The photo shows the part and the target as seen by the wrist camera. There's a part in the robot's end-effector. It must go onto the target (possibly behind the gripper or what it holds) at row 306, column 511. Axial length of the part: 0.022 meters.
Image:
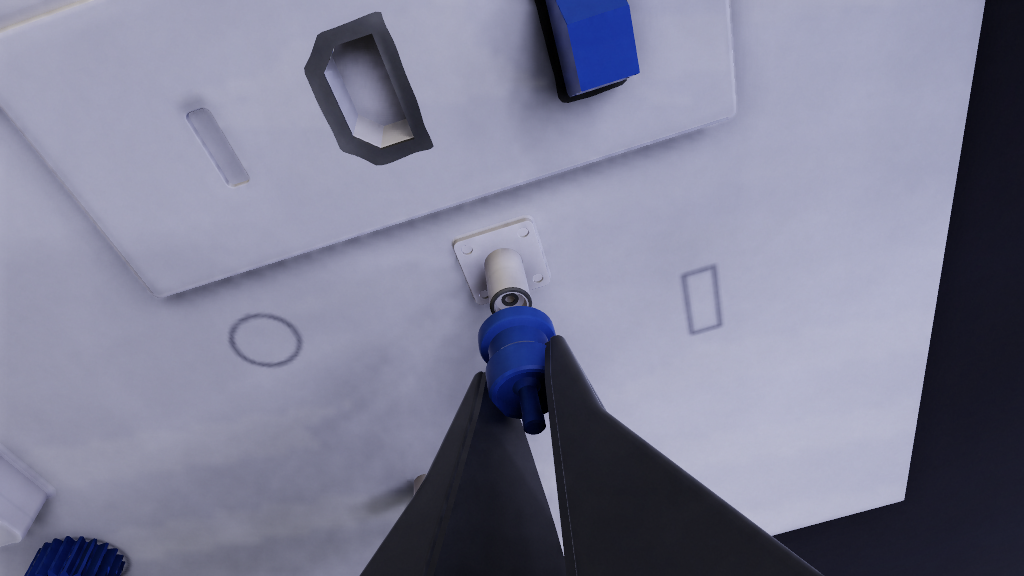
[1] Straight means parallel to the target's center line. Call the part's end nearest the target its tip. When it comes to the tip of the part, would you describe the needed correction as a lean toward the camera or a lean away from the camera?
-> Away

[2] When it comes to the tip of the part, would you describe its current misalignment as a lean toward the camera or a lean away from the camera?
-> Toward

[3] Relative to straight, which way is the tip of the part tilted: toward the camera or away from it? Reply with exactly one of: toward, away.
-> toward

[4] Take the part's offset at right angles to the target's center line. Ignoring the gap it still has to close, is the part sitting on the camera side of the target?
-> Yes
